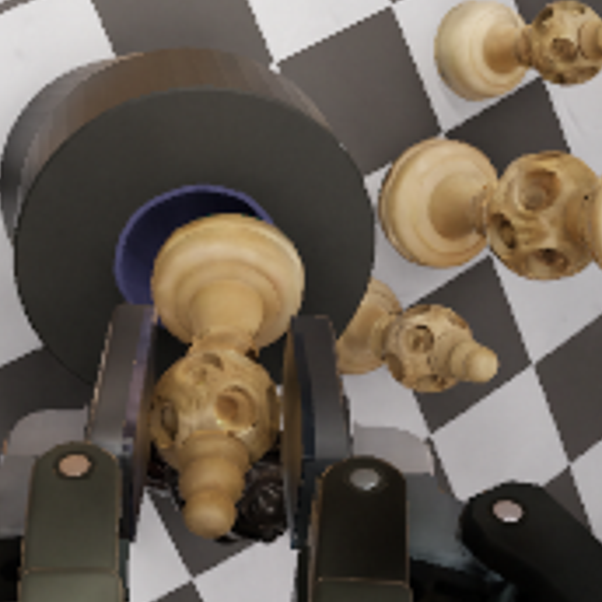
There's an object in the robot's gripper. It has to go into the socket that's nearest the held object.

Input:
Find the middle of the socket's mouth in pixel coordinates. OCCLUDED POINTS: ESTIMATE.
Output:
[197, 260]

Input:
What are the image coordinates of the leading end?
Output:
[228, 273]

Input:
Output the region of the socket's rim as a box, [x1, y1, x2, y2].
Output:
[120, 190, 274, 327]

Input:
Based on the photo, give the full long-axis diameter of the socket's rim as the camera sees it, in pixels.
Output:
155 px

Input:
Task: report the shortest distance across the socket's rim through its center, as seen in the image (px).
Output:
134 px

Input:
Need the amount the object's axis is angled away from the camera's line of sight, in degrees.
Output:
34°

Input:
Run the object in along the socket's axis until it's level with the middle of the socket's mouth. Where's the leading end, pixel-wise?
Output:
[223, 258]

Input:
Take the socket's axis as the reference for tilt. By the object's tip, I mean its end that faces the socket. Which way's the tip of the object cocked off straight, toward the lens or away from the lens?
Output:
Toward

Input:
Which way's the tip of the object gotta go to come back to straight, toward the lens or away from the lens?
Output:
Away

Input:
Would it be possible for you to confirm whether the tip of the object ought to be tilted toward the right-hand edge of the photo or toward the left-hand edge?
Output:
It ought to be tilted toward the left-hand edge.

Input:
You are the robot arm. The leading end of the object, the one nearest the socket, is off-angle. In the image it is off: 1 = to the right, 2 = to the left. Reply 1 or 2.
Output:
1
